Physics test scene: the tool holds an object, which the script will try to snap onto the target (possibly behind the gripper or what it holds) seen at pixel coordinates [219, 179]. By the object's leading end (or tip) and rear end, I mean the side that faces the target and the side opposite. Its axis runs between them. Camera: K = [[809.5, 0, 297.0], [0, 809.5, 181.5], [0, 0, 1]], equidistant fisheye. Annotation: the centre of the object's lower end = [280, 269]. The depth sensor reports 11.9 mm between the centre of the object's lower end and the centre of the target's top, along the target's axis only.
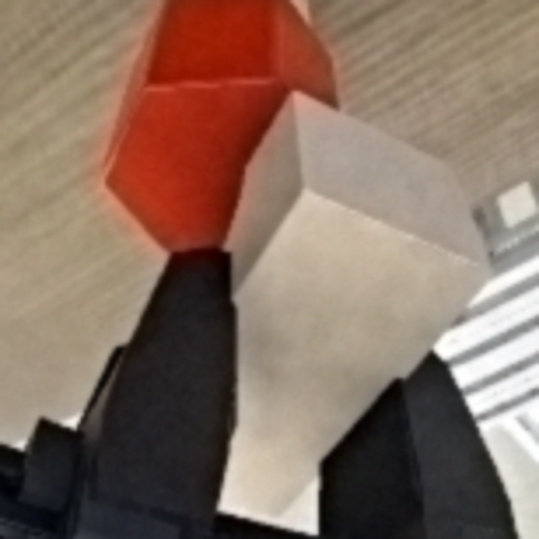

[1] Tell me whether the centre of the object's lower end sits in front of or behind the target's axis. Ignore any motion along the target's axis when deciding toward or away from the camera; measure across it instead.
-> Behind
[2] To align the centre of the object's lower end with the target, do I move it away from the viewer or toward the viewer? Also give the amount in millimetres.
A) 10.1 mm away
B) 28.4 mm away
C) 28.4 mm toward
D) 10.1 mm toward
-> D
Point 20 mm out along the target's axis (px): [213, 255]
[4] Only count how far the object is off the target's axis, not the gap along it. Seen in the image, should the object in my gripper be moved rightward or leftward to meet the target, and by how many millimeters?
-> Leftward, 11.2 mm
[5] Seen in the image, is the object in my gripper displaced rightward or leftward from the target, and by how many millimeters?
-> Rightward, 11.2 mm
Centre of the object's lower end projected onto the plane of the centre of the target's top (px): [280, 225]
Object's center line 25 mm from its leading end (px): [285, 373]
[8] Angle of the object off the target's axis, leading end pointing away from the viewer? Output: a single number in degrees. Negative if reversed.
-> 5
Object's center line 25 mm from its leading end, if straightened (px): [281, 383]
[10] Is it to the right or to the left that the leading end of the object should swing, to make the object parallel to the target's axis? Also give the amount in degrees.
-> Right, 1°
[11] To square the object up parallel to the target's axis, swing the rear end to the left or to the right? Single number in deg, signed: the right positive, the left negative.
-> -1
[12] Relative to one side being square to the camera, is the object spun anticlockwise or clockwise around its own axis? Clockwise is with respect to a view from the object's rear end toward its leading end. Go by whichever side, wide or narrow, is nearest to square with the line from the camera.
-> Clockwise
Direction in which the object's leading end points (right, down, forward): [-0.05, -0.54, 0.84]
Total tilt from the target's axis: 5°
